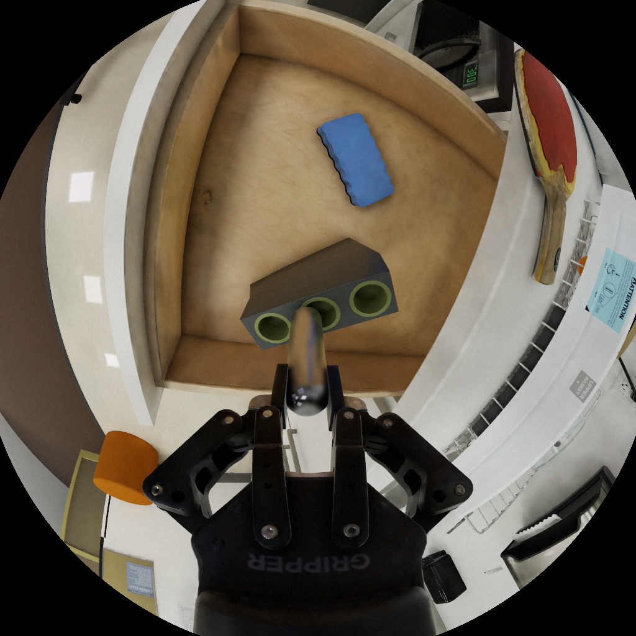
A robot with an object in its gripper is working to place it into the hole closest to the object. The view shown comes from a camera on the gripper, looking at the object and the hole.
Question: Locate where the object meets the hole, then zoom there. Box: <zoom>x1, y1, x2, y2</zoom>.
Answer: <zoom>250, 260, 410, 420</zoom>
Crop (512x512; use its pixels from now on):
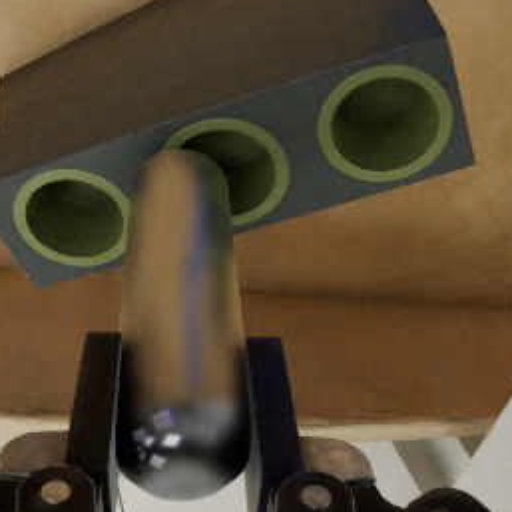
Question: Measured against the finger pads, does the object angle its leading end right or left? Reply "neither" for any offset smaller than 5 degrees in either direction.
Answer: neither
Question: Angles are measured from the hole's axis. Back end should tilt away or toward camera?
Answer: away
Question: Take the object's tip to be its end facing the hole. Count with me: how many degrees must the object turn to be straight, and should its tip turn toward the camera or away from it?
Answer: 4 degrees, toward the camera.
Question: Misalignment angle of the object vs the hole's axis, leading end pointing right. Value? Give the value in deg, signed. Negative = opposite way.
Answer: -4
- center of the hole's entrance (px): (222, 175)
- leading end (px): (179, 188)
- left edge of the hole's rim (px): (168, 172)
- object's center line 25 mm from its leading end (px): (180, 244)
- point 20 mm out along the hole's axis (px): (221, 221)
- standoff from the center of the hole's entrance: 0.0061 m
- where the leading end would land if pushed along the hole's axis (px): (181, 174)
